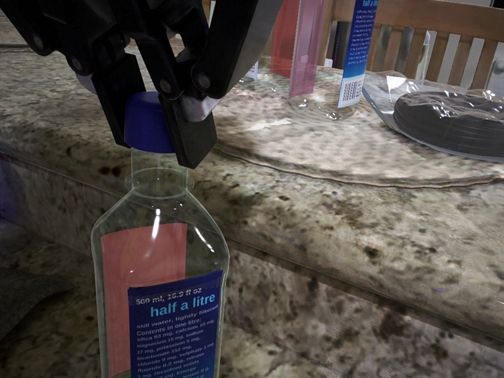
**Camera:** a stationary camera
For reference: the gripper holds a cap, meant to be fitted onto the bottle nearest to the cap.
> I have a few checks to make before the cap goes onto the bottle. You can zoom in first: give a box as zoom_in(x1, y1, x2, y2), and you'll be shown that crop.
zoom_in(110, 90, 210, 190)
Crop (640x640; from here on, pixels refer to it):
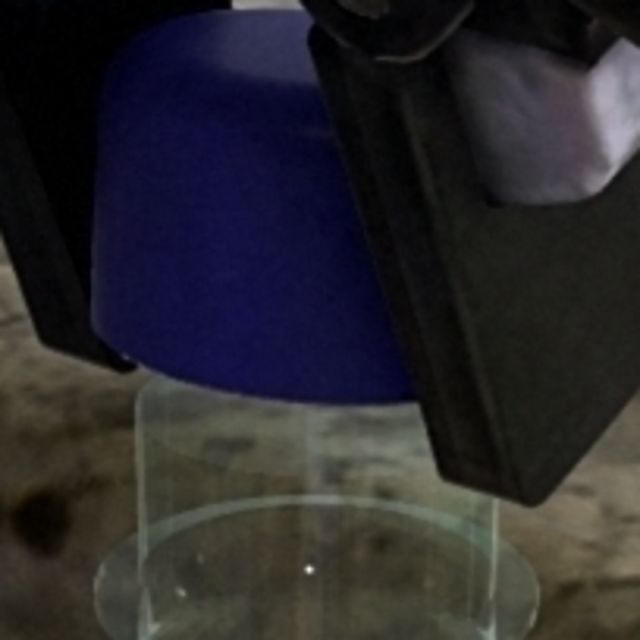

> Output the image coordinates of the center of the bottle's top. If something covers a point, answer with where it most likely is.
(320, 406)

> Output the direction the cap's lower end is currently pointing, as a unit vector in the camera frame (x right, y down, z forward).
[-0.12, 0.91, 0.39]

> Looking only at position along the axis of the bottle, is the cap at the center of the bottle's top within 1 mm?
no

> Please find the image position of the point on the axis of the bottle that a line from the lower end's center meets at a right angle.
(320, 333)

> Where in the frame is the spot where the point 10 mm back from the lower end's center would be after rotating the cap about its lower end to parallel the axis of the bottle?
(323, 194)

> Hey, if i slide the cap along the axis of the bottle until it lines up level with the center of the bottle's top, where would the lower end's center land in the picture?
(321, 404)

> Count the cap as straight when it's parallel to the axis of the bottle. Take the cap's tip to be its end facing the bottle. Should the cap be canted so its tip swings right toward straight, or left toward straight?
Right

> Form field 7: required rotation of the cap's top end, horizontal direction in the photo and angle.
Left, 2.2°

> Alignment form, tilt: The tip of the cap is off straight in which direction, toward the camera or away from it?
The tip is off straight by 2.6° toward the camera.

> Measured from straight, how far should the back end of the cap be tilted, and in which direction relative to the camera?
2.6°, toward the camera

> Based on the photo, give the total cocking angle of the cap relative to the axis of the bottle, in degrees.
3.4°
